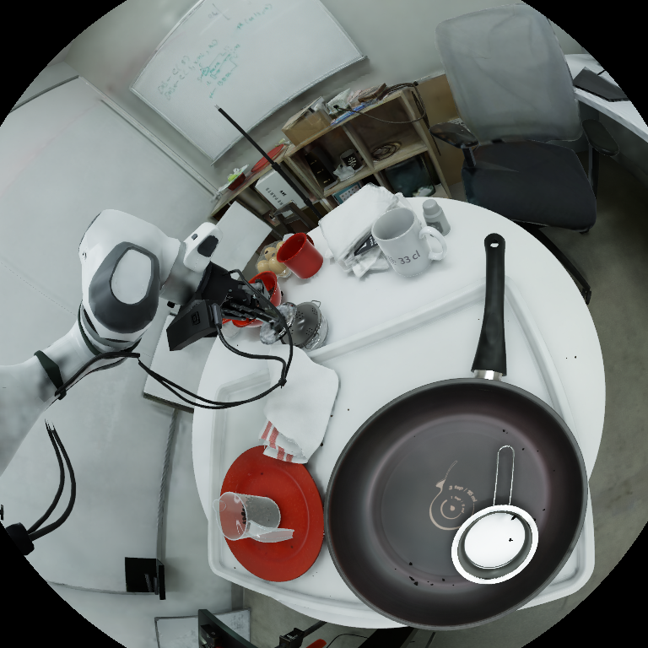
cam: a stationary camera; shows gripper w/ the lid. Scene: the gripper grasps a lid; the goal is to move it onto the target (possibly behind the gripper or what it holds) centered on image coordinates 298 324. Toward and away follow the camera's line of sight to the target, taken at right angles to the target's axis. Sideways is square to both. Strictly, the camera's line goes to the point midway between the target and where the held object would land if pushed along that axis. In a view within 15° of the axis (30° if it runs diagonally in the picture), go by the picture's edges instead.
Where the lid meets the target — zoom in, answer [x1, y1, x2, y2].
[230, 260, 350, 380]
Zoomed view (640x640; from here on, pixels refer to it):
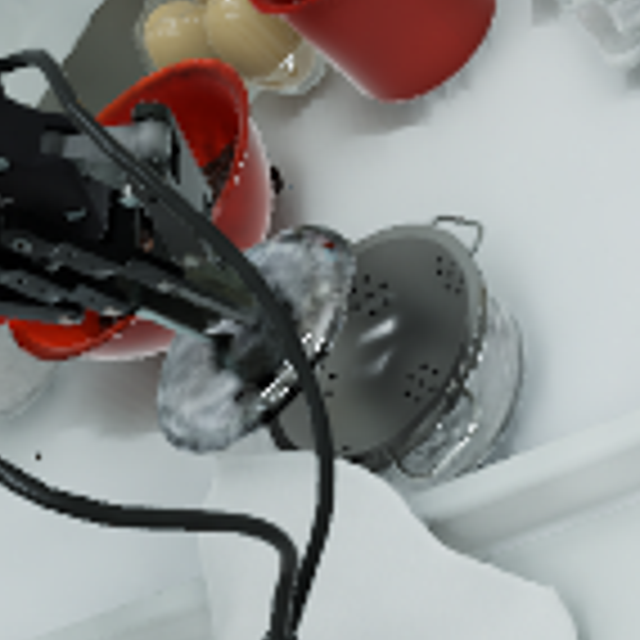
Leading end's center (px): (252, 337)
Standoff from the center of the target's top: 26 mm
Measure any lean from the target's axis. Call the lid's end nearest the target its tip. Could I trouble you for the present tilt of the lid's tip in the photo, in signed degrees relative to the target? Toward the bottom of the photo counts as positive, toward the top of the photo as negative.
+3.1°
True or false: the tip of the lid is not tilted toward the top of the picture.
True
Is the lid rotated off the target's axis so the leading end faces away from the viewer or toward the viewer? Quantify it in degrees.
Toward, 5.8°
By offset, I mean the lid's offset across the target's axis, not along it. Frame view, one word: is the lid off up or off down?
down
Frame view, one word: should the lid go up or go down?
up
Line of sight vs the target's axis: 50.8°
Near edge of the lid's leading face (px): (310, 380)
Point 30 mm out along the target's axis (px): (311, 302)
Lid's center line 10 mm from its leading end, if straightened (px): (233, 324)
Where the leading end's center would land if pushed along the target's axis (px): (300, 370)
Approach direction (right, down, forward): [0.56, 0.46, 0.69]
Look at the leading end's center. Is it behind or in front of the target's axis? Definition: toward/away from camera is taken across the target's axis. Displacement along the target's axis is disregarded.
Behind
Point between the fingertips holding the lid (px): (235, 305)
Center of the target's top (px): (365, 342)
